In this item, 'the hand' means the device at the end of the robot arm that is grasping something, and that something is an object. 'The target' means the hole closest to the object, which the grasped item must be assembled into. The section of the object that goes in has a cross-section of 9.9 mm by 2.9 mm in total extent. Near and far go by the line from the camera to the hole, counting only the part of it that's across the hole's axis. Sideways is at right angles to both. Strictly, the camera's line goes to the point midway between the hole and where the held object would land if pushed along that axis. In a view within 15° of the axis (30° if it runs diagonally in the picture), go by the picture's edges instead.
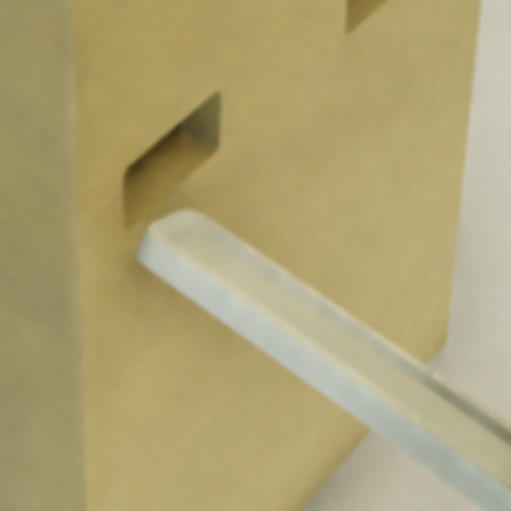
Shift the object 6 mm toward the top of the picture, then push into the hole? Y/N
No. Swing the object's rear end 7 degrees toward the top of the picture and 8 degrees toward the viewer, pivoting on its leading end. Twist it 25 degrees anticlockwise, as seen from its rear end. Then make that move, and slide it straight in.
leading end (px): [160, 229]
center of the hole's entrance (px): [173, 159]
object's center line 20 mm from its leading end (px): [342, 356]
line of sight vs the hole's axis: 63 degrees
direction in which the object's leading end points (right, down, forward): [-0.80, -0.47, 0.37]
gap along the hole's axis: 2 mm
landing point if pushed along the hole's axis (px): [143, 220]
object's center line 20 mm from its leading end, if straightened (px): [347, 328]
